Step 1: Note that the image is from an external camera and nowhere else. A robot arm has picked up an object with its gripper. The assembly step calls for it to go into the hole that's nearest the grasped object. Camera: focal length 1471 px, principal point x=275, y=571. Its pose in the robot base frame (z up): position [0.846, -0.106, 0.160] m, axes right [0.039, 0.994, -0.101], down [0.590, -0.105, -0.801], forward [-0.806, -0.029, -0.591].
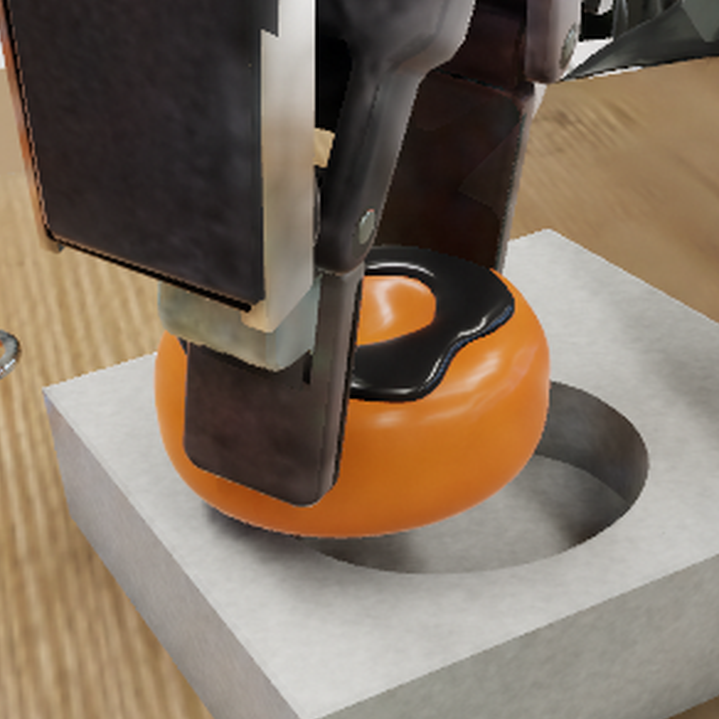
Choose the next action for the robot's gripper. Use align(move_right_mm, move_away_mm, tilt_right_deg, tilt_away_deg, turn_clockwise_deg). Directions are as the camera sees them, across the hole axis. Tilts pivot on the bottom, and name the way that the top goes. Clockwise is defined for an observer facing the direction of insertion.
align(15.6, 0.7, -2, 1, 0)
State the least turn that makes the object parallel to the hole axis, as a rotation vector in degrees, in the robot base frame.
[2, -1, 0]
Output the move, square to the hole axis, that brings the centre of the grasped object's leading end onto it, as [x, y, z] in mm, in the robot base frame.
[0.5, 15.6, 0.0]
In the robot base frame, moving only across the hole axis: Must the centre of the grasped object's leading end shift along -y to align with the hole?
No
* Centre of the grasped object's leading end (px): x=353, y=447
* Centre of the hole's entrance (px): x=451, y=462
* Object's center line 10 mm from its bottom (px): x=351, y=394
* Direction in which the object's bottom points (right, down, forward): [0.07, 0.80, 0.60]
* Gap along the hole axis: 4.6 mm
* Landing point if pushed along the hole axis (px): x=355, y=471
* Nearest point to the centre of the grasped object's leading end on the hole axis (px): x=450, y=438
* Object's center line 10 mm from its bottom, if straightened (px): x=349, y=394
